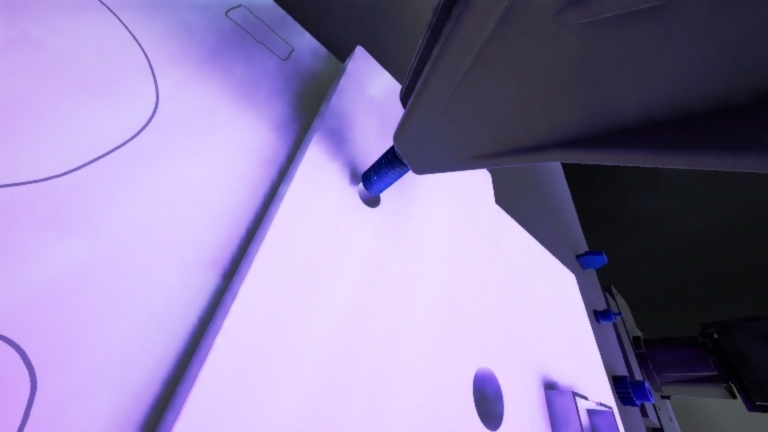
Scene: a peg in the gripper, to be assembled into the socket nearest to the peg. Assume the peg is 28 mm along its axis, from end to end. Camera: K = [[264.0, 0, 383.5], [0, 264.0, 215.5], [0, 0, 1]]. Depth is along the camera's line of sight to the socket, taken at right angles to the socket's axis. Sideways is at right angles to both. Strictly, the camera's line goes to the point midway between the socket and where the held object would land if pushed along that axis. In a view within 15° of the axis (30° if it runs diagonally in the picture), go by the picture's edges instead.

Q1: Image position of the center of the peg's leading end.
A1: (371, 183)
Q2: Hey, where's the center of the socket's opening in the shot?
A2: (369, 194)
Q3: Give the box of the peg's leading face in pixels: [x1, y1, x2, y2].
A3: [360, 171, 382, 195]
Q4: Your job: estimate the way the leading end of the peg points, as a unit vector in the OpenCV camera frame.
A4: [-0.59, 0.40, 0.69]
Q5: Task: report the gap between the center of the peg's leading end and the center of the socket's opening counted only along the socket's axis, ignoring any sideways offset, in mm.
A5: 5.2 mm
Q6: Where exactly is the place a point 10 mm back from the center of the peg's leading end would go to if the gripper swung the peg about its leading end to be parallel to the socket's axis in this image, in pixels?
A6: (394, 166)
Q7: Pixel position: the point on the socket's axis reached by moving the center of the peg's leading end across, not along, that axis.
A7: (380, 187)
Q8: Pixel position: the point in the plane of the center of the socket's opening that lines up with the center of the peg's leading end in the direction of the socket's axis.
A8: (361, 191)
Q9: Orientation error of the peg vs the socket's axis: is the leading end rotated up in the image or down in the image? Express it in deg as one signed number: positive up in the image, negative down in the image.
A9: -3
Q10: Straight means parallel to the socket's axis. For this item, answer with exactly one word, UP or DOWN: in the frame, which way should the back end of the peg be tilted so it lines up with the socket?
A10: DOWN
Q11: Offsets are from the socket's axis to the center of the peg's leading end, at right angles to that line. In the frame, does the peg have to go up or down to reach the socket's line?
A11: It has to go down in the frame.
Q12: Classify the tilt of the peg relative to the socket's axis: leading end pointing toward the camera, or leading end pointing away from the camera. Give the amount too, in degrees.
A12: Away, 3°
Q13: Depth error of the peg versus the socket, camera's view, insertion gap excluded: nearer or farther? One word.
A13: nearer
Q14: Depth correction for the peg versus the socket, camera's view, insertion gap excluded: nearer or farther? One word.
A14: farther
